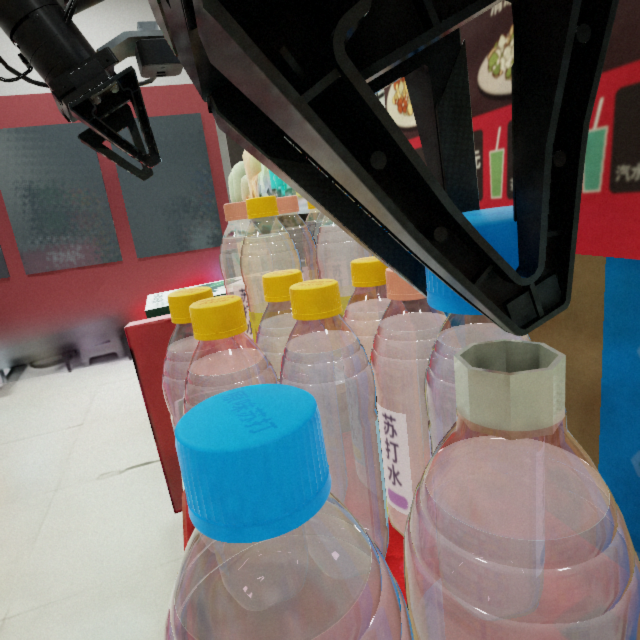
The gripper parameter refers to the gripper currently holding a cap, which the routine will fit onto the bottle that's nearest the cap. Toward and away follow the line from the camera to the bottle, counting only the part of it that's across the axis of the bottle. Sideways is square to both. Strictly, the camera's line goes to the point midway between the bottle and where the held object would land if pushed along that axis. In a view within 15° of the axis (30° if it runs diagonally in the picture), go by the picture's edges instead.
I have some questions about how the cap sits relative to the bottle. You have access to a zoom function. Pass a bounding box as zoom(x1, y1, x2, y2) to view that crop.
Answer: zoom(370, 150, 640, 420)
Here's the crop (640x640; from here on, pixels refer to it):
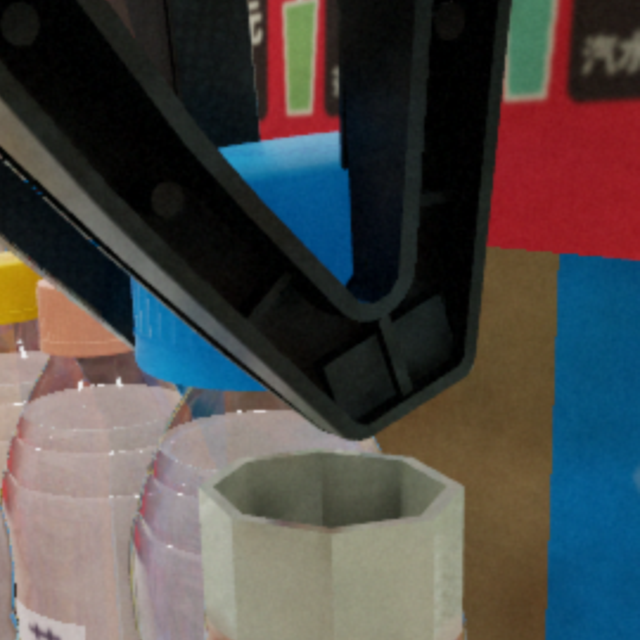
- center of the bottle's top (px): [325, 486]
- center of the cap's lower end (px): [290, 343]
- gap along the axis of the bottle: 16 mm
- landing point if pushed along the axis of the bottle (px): [295, 484]
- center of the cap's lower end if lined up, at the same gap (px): [321, 343]
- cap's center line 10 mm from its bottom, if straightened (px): [288, 247]
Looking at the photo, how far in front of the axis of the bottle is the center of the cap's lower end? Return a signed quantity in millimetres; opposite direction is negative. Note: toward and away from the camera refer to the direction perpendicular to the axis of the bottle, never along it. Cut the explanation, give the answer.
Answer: 0
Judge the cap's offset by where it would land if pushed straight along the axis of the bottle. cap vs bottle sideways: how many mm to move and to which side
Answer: 3 mm, right
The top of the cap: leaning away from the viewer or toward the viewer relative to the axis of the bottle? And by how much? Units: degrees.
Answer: toward, 2 degrees
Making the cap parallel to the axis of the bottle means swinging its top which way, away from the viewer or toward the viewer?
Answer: away
